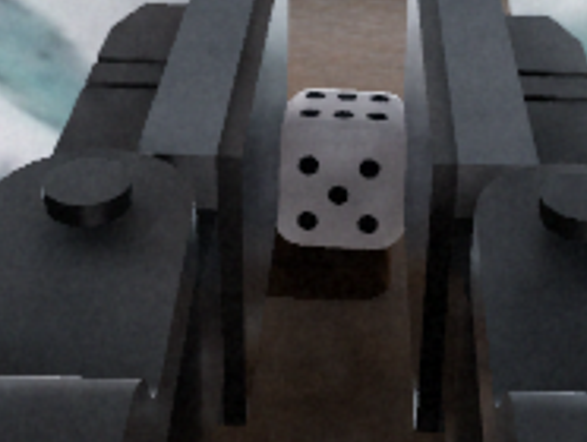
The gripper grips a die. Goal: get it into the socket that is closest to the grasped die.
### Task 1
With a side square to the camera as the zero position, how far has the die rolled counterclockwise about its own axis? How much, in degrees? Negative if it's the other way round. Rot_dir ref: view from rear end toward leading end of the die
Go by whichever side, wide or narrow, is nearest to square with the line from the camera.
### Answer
-4
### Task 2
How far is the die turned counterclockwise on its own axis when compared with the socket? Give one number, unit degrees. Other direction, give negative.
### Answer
-3
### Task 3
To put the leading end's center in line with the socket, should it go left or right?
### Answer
Left
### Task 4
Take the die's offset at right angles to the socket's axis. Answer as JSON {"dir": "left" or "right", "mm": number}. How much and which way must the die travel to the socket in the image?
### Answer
{"dir": "left", "mm": 3}
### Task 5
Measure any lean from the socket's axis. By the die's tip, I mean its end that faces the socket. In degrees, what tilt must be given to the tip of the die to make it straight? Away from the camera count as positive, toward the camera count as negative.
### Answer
+9°
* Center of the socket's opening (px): (314, 251)
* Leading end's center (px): (342, 227)
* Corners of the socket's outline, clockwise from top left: (246, 205), (390, 211), (389, 302), (230, 295)
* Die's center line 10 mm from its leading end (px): (344, 128)
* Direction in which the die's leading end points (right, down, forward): [-0.03, 0.93, 0.36]
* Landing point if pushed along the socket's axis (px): (341, 251)
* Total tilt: 9°
